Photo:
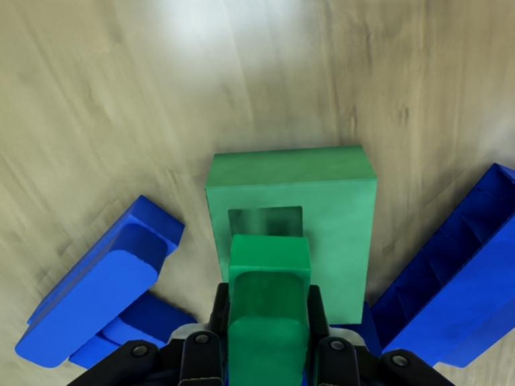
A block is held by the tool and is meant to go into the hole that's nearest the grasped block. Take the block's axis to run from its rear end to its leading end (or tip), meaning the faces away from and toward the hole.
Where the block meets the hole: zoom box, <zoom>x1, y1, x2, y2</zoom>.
<zoom>120, 86, 420, 386</zoom>
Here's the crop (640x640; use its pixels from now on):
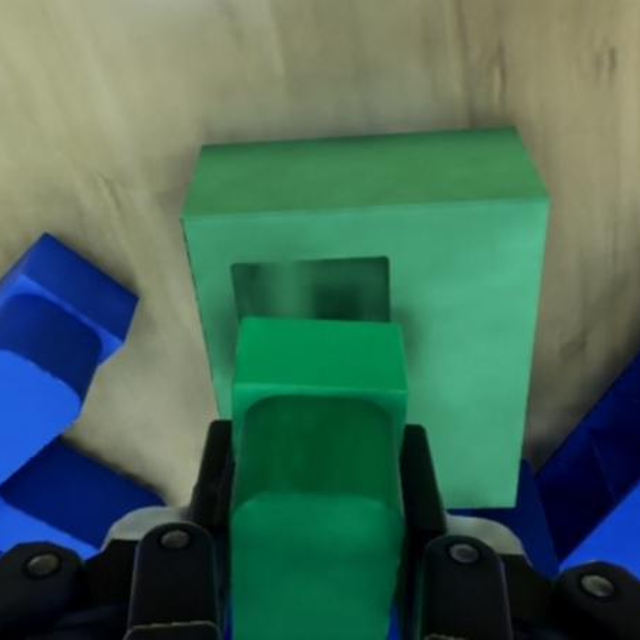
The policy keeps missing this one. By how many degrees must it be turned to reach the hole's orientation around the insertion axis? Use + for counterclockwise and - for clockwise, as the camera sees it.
6°
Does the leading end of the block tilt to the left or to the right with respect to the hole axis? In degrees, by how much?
0 degrees
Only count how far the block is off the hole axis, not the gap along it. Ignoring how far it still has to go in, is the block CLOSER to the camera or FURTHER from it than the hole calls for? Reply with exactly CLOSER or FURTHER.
FURTHER
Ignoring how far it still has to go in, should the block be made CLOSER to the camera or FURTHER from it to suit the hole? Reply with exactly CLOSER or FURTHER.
CLOSER
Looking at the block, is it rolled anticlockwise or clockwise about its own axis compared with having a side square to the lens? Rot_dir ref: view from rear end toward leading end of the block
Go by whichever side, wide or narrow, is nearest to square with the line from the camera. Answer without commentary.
clockwise
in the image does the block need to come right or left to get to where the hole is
right
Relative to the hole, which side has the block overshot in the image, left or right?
Left
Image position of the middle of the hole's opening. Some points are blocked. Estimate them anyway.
[319, 374]
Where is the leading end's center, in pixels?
[313, 431]
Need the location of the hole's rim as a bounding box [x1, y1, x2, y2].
[229, 255, 393, 469]
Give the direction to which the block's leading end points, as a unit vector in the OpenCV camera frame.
[0.03, -0.54, 0.84]
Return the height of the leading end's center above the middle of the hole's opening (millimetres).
16.1
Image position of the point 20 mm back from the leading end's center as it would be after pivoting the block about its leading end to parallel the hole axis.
[312, 510]
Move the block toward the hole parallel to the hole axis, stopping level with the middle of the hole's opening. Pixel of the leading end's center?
[314, 379]
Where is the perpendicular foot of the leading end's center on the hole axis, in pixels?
[318, 426]
